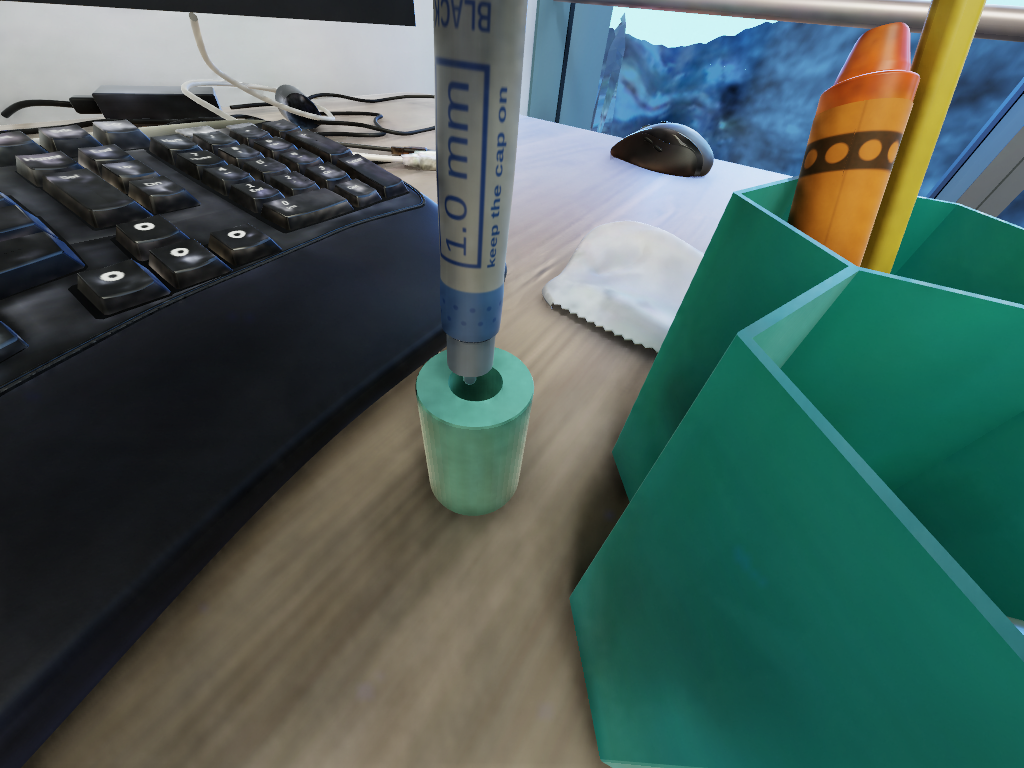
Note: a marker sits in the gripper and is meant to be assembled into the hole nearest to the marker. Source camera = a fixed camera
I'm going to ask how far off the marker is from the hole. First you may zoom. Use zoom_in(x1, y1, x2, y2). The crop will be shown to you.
zoom_in(300, 200, 590, 490)
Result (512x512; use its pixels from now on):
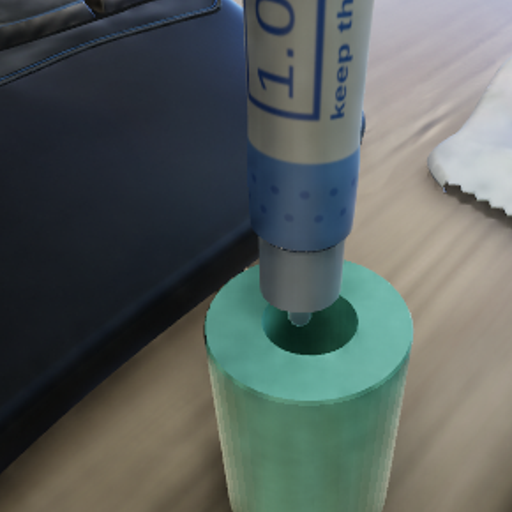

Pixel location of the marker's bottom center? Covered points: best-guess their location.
[299, 323]

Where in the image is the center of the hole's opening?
[310, 319]

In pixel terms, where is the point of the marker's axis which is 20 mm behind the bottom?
[303, 194]

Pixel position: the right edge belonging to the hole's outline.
[358, 320]

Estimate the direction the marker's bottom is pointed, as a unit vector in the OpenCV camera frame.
[-0.10, 0.73, 0.67]

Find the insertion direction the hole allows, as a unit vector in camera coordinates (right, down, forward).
[-0.08, 0.71, 0.70]

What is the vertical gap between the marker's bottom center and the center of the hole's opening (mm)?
2.0

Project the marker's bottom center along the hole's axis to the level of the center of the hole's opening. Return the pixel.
[299, 333]

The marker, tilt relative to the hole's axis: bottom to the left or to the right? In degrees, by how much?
2° left

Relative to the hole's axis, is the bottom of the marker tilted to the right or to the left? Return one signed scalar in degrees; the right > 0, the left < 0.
-2

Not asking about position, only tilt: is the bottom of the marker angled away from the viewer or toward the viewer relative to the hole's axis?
toward

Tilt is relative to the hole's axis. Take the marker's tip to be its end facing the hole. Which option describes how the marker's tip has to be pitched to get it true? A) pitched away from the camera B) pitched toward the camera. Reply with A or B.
A

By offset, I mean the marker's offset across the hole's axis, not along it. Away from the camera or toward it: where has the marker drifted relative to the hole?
Toward it

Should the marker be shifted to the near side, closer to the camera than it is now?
No

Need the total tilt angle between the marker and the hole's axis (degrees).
3

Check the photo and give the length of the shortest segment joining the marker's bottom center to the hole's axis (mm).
3.1
